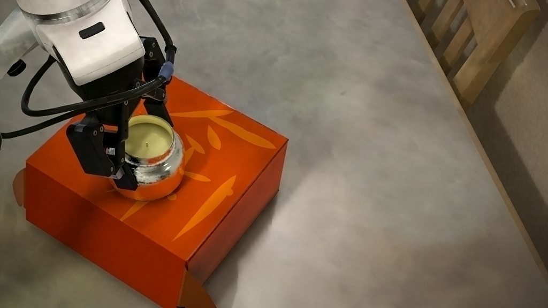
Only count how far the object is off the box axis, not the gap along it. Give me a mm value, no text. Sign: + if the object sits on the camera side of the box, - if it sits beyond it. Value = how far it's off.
14.9
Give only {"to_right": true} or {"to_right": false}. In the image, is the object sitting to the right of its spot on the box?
{"to_right": false}
